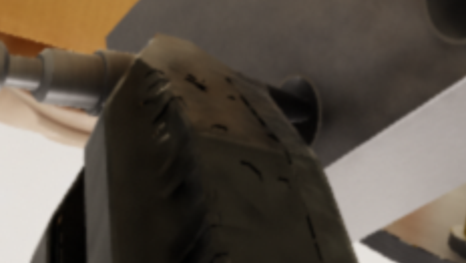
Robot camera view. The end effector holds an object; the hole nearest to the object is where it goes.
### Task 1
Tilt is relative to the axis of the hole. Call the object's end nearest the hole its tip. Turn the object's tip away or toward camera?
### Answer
away
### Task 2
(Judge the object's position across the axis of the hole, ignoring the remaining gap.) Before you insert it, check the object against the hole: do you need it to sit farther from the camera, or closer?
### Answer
Farther
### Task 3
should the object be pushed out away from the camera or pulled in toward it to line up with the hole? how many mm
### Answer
pushed out away from the camera, 3 mm
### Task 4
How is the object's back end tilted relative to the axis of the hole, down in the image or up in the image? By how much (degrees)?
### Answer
Up, 1°
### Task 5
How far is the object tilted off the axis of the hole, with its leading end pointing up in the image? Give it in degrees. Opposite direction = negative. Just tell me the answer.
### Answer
-1
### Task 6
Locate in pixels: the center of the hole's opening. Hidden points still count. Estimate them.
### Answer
(294, 116)
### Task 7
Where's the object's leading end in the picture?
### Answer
(305, 109)
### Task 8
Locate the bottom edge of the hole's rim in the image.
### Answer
(290, 156)
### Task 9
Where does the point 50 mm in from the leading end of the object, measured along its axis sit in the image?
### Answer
(24, 72)
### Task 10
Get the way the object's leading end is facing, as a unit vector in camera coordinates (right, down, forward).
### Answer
[0.84, 0.21, 0.50]
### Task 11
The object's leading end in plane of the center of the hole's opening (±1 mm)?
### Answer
Yes
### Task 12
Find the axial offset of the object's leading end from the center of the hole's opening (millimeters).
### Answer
0 mm
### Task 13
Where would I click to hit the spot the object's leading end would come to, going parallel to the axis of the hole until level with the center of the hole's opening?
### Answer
(306, 110)
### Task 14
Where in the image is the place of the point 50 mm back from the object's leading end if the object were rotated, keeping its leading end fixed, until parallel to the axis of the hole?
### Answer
(27, 81)
